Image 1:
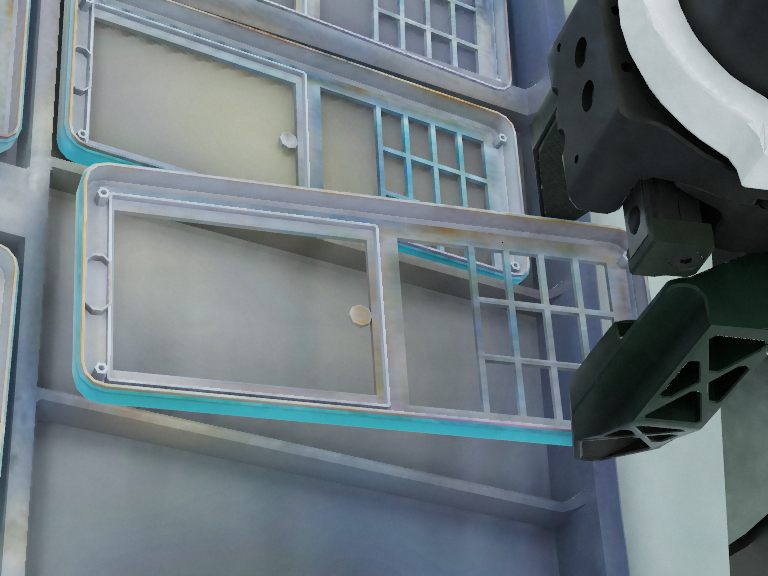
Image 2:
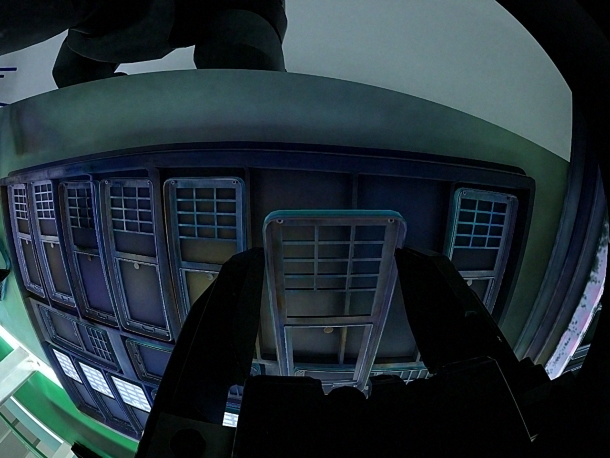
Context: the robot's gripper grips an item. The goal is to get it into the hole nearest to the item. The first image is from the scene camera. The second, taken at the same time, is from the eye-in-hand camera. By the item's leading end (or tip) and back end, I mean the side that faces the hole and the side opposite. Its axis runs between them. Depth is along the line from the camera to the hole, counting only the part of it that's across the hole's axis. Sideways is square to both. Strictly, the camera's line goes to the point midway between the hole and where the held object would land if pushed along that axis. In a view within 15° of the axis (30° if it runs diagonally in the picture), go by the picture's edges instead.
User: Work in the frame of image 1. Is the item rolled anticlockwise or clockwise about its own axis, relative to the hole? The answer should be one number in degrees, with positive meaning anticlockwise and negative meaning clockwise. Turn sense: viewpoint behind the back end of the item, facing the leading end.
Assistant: 0.7

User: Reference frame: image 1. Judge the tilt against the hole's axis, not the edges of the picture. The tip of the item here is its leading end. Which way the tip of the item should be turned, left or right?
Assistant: It should be turned to the left.

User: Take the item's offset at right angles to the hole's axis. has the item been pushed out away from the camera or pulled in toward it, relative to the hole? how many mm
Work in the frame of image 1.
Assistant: pulled in toward the camera, 18.1 mm

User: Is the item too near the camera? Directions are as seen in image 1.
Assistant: Yes

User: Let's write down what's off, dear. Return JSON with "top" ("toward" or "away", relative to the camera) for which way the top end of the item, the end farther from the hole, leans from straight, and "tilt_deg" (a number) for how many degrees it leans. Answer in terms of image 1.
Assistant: {"top": "toward", "tilt_deg": 10.2}

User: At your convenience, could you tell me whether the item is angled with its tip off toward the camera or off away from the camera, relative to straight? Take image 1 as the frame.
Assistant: Away
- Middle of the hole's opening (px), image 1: [320, 339]
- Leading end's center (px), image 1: [369, 319]
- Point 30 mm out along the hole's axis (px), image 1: [384, 274]
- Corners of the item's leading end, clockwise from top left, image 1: [76, 178], [627, 246], [657, 456], [71, 403]
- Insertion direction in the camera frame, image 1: [-0.50, 0.50, 0.70]
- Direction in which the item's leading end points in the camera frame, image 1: [-0.30, 0.50, 0.81]
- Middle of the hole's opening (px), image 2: [299, 282]
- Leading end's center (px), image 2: [328, 324]
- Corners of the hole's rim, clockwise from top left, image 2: [248, 167], [353, 168], [339, 364], [260, 361]
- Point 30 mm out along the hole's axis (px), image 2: [296, 306]
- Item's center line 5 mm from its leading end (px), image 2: [329, 332]
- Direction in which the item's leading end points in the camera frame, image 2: [0.00, -0.45, 0.89]
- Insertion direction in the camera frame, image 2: [0.04, -0.25, 0.97]
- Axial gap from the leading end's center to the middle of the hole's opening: 34.9 mm
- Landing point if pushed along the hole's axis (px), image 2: [326, 293]
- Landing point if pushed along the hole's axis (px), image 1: [294, 394]

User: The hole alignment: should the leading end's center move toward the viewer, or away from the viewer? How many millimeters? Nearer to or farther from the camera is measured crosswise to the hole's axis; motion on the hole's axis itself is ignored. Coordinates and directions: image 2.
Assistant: 7.8 mm toward
